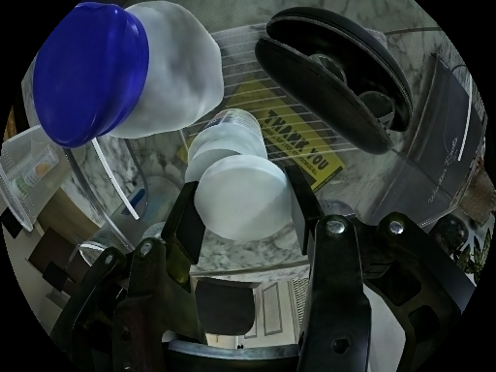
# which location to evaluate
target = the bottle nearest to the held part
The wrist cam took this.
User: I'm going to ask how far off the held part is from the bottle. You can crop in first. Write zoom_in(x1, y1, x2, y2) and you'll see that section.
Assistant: zoom_in(150, 80, 360, 290)
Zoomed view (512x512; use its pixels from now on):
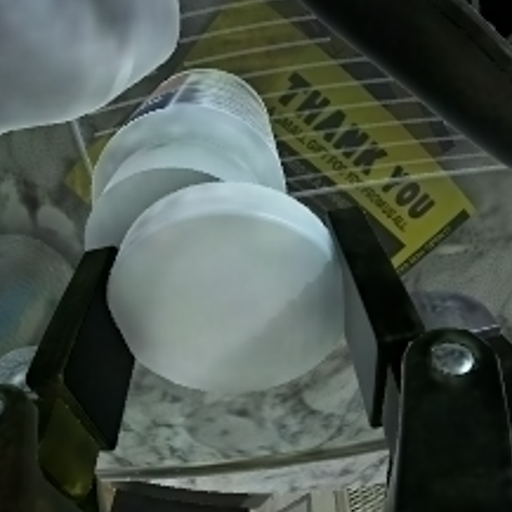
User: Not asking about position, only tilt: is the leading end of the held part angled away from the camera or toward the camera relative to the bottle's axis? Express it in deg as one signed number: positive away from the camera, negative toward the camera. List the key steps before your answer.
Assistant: Leading end at (228, 284)
10 mm back along its center line: (227, 317)
If it were straight, that would be at (228, 317)
The difference has a component of 0.3 px away from the camera
At about 3.91 px/mm, that's 0.3 / 3.91 = 0.1 mm
Its back end leans asin(0.1 / 10) = 1° that way, so its leading end points toward the camera
=> -1
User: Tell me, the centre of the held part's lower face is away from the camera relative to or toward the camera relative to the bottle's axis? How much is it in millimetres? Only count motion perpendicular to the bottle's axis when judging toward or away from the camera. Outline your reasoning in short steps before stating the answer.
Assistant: Leading end at (228, 284), bottle at (175, 257)
Gap along the axis ≈ 4.5 mm
Pushed straight on, it lands at (229, 271)
Its miss has a component of 8.0 px away from the camera
Scale that way ≈ 3.82 px/mm
Offset = 8.0 / 3.82 = 2.1 mm
=> Away, 2.1 mm
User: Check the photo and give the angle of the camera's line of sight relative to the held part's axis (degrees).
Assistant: 39°
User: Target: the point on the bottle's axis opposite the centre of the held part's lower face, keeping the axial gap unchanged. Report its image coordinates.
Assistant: (173, 270)
